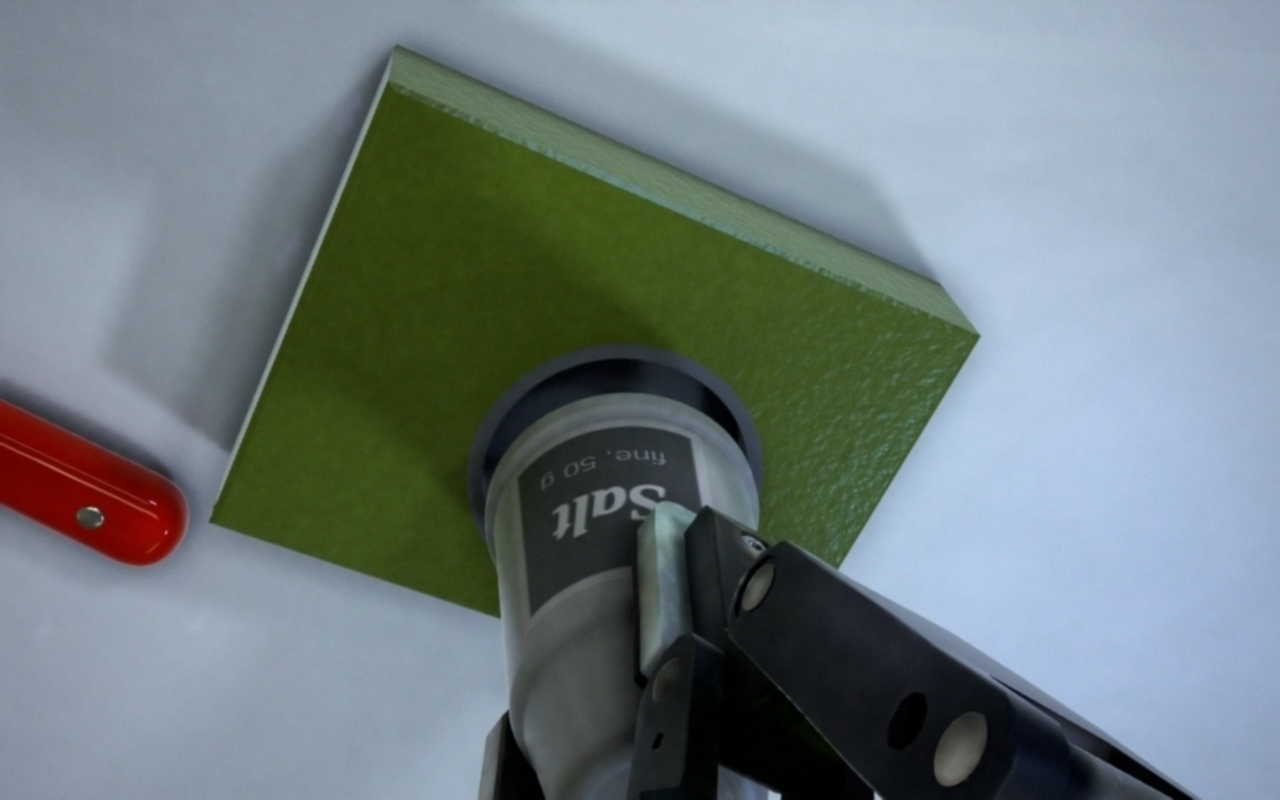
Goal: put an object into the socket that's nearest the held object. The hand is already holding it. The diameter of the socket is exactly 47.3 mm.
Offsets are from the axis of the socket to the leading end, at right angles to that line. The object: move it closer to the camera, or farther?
Farther
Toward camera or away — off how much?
1.0 mm toward the camera.
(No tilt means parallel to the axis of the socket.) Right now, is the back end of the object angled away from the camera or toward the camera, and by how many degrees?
Away from the camera, 2 degrees
